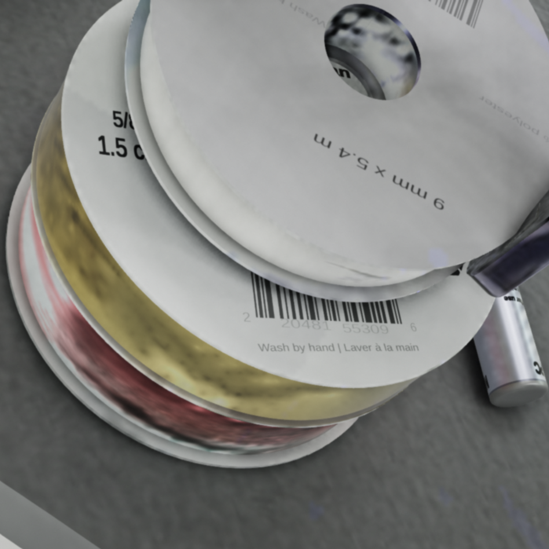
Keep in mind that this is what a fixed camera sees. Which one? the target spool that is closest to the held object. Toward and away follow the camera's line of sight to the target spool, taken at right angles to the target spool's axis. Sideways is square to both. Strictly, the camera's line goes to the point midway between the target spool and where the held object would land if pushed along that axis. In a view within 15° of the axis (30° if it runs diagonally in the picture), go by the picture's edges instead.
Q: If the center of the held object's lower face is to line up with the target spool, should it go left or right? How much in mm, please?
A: Right, 2.8 mm

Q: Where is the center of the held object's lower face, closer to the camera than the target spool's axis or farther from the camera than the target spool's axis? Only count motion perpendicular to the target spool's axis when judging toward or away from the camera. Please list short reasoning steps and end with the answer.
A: Leading end at (328, 102), target spool at (301, 160)
Gap along the axis ≈ 12.5 mm
Pushed straight on, it lands at (299, 140)
Its miss has a component of 13.9 px farther from the camera
Scale that way ≈ 3.34 px/mm
Offset = 13.9 / 3.34 = 4.2 mm
Final answer: Farther

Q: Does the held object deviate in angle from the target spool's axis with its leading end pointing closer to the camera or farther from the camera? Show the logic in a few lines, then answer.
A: If it were straight, the held object would be seen about 50° from end-on
It's seen about 40° from end-on
Its rear end leans 50 - 40 = 10° closer to the camera, so its leading end points farther from the camera
Final answer: Farther
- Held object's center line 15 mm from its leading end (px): (364, 62)
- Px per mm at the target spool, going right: 4.9
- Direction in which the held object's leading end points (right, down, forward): [-0.36, 0.33, 0.87]
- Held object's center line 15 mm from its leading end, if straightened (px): (366, 51)
